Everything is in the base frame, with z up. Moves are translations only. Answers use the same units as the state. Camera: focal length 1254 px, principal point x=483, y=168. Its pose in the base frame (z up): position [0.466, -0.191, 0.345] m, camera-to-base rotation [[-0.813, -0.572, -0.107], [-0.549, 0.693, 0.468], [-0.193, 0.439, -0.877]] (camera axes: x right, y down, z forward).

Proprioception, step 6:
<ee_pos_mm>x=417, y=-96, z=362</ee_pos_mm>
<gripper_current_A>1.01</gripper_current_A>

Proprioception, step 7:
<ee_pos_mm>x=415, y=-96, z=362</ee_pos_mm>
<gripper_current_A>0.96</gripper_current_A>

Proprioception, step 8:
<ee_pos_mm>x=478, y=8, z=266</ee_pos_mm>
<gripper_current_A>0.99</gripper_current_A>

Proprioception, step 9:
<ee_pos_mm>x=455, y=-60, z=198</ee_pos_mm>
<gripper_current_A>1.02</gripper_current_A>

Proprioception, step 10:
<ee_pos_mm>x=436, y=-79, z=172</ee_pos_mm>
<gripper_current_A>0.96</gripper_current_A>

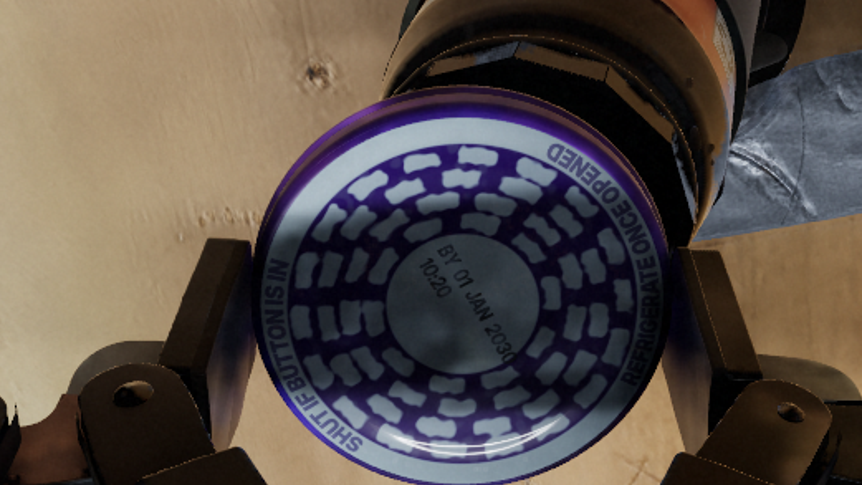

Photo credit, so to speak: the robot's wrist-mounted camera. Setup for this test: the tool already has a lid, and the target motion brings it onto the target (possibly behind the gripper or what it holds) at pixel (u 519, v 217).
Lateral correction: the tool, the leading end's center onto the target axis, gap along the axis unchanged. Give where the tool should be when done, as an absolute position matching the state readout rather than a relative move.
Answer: x=432, y=-82, z=172
